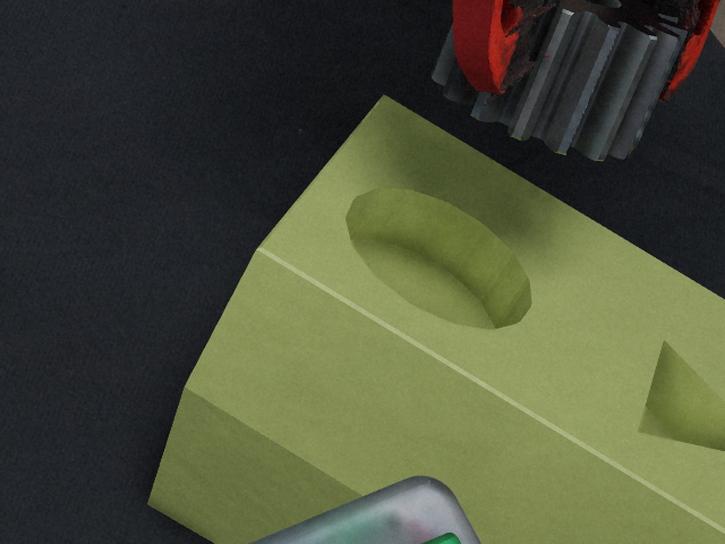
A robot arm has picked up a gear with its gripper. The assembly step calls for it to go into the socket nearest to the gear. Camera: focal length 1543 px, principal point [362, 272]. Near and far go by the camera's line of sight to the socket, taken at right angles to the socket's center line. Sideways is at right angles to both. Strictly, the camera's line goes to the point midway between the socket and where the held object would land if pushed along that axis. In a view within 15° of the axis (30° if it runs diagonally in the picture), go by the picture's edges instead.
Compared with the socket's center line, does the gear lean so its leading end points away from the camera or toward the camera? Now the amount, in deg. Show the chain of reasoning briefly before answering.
If it were straight, the gear would be seen about 66° from end-on
It's seen about 74° from end-on
Its tail end leans 74 - 66 = 8° away from the camera, so its leading end points toward the camera
=> 8 deg toward
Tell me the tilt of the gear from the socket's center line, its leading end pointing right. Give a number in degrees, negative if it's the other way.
9
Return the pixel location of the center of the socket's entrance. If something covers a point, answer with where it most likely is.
[440, 255]
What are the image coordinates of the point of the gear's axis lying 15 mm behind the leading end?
[561, 39]
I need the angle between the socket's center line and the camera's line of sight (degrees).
59
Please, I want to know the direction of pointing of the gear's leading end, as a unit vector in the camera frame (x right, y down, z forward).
[-0.32, 0.85, 0.41]
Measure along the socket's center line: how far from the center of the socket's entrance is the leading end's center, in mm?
39.1 mm
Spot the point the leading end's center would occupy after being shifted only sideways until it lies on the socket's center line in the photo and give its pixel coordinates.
[530, 108]
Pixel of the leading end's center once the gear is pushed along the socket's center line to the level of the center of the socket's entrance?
[442, 257]
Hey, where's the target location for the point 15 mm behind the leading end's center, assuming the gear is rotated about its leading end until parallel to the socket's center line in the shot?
[571, 48]
